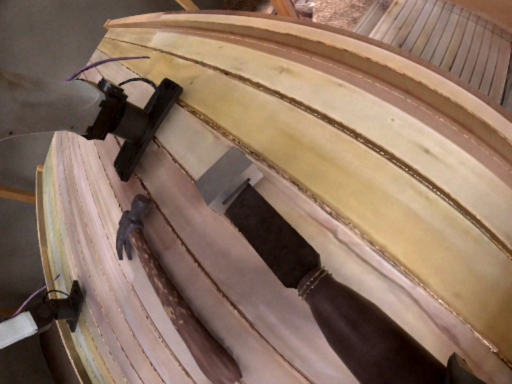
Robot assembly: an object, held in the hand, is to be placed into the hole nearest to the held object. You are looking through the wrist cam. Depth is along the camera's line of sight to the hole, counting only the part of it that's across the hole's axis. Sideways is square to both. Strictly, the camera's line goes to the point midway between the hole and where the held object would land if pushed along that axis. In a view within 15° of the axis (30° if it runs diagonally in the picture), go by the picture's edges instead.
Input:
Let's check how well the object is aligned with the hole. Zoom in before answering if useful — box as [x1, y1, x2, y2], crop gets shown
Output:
[200, 140, 340, 280]
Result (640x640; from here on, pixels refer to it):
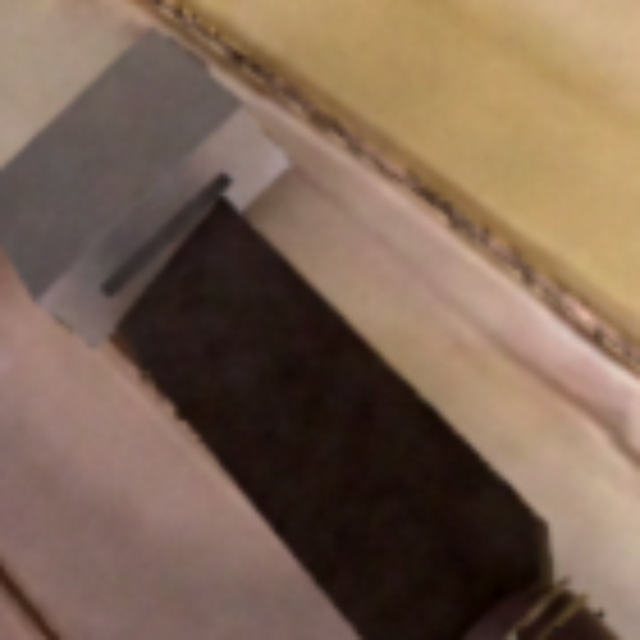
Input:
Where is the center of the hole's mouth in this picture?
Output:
[166, 235]
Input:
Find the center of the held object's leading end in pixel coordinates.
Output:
[168, 261]
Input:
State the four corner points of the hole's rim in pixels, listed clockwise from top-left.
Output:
[96, 289], [224, 168], [236, 181], [109, 301]
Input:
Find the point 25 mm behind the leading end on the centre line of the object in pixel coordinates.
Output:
[221, 322]
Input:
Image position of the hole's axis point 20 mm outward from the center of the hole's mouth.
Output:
[206, 282]
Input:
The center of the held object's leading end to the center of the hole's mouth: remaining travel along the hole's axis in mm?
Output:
4.1 mm
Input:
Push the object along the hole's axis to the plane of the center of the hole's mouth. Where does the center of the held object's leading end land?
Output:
[160, 252]
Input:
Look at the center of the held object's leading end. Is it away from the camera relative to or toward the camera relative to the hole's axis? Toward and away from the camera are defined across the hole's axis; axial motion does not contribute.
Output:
Away
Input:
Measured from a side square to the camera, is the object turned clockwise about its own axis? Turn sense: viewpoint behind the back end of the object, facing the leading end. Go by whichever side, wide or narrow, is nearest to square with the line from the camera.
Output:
No
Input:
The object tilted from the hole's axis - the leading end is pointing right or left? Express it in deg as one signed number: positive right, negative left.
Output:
-1
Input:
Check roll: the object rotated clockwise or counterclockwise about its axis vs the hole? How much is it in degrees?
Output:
9 degrees counterclockwise
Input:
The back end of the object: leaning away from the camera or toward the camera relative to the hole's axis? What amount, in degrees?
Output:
0 degrees
